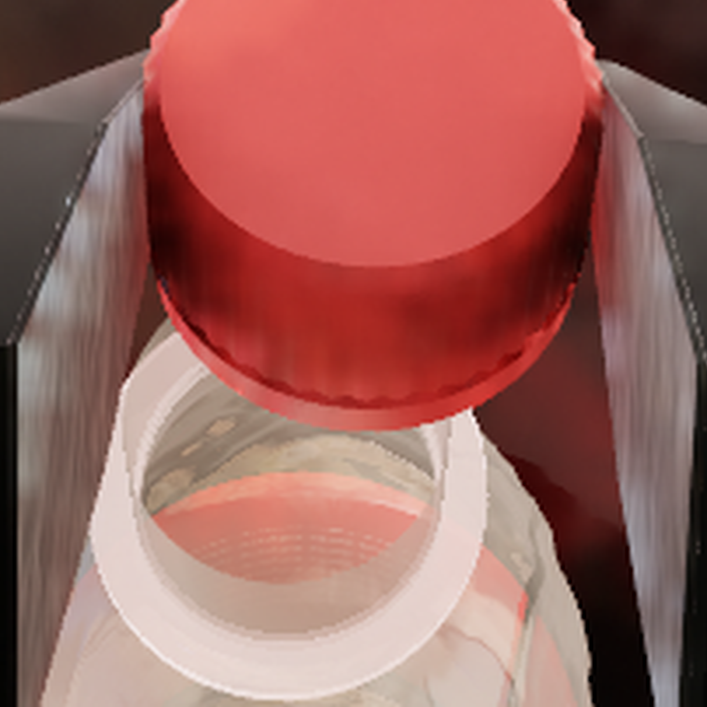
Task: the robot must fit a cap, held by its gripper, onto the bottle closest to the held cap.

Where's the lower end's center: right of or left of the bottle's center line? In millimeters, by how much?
Right, 5.8 mm

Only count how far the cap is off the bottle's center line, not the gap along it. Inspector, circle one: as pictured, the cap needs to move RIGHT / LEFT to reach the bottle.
Left

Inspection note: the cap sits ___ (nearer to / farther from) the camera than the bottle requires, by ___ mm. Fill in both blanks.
Farther from, 3.7 mm
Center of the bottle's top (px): [288, 477]
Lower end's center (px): [366, 222]
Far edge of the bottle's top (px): [292, 292]
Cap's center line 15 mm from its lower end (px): [371, 97]
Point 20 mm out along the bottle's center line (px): [285, 354]
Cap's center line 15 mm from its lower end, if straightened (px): [370, 96]
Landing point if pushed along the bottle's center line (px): [359, 432]
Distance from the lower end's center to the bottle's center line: 6.8 mm
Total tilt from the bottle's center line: 0°
